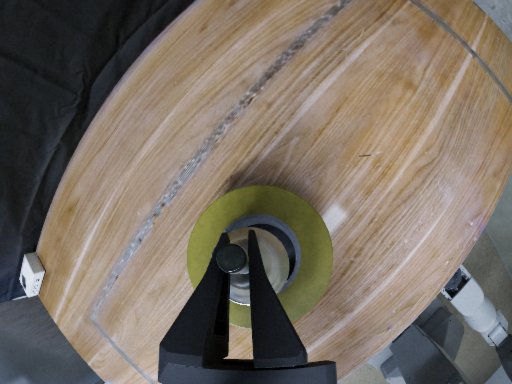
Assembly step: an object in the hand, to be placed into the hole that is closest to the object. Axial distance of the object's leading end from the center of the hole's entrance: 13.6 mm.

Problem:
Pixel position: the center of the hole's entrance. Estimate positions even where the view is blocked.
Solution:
(257,255)
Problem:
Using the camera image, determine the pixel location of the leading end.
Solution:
(249,266)
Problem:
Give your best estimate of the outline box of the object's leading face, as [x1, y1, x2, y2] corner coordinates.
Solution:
[210, 227, 289, 304]
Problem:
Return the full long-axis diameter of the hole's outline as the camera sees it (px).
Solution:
78
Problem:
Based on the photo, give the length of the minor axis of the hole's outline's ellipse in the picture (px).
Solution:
76
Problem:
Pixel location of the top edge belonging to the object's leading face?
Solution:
(249,227)
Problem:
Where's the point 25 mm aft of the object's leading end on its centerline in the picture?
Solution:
(247,265)
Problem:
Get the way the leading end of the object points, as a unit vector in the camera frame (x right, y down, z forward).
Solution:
[0.04, 0.34, 0.94]
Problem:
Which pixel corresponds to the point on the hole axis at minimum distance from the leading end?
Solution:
(255,254)
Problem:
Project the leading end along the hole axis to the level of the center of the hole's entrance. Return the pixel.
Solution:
(251,266)
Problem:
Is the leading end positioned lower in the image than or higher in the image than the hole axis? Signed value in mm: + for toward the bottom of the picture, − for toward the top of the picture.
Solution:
11.0
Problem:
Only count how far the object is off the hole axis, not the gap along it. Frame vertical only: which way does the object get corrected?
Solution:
Toward the top
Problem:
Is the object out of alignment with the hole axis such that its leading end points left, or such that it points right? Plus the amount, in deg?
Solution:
5° left
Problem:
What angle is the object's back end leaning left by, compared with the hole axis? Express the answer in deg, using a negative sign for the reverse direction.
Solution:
-5
